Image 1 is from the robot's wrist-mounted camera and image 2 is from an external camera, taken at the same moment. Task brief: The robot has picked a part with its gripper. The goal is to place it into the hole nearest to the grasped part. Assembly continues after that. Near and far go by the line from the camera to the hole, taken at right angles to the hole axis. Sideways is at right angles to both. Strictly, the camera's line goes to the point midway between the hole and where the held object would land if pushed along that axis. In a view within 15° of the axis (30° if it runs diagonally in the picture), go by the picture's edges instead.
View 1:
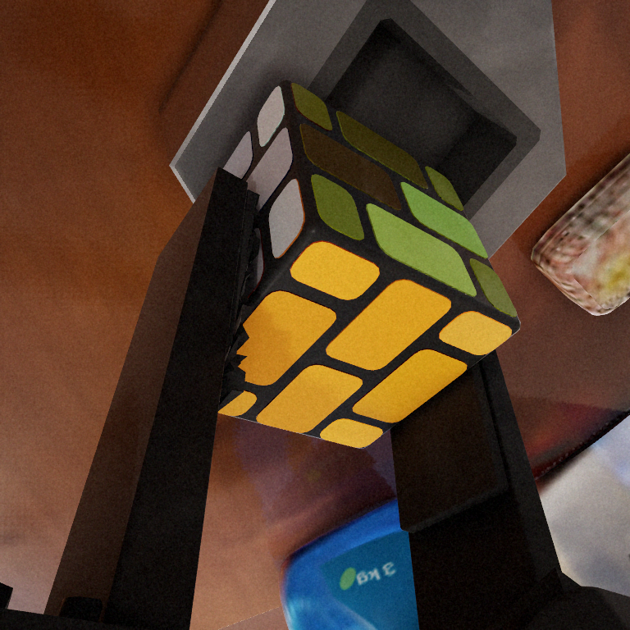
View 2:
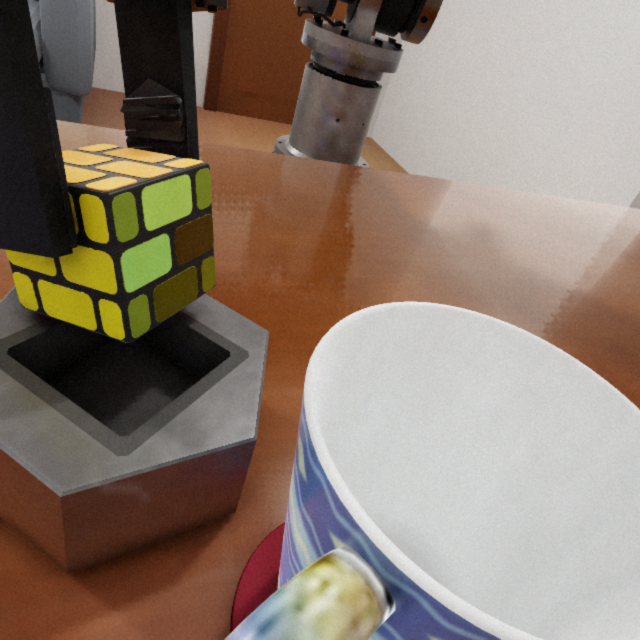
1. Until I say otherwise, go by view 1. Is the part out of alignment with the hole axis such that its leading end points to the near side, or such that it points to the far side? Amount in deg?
Near side, 3°
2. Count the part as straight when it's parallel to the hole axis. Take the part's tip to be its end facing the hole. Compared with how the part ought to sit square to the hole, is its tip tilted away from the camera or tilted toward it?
Toward it
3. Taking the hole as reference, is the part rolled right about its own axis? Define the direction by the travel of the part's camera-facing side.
No
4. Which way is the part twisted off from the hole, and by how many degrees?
Counterclockwise, 5°
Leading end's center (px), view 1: (312, 209)
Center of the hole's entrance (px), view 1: (391, 171)
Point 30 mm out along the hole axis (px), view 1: (439, 220)
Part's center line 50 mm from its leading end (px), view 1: (342, 356)
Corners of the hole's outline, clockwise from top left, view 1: (385, 12), (520, 140), (395, 285), (252, 205)
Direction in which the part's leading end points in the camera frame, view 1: [-0.13, -0.73, 0.67]
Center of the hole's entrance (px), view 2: (127, 352)
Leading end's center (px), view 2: (125, 297)
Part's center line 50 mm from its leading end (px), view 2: (105, 171)
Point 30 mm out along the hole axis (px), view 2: (130, 287)
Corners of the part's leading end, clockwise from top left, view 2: (18, 308), (121, 260), (218, 287), (129, 346)
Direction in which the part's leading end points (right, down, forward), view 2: [-0.07, 0.86, 0.50]
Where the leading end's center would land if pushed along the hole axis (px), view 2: (124, 310)
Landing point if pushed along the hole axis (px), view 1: (305, 198)
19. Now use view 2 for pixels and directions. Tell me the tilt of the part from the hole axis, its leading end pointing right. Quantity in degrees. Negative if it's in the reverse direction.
9
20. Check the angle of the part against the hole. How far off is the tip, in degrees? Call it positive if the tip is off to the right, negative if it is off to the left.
+9°
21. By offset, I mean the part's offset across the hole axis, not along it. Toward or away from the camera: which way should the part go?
Toward the camera
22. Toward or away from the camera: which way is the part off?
Away from the camera
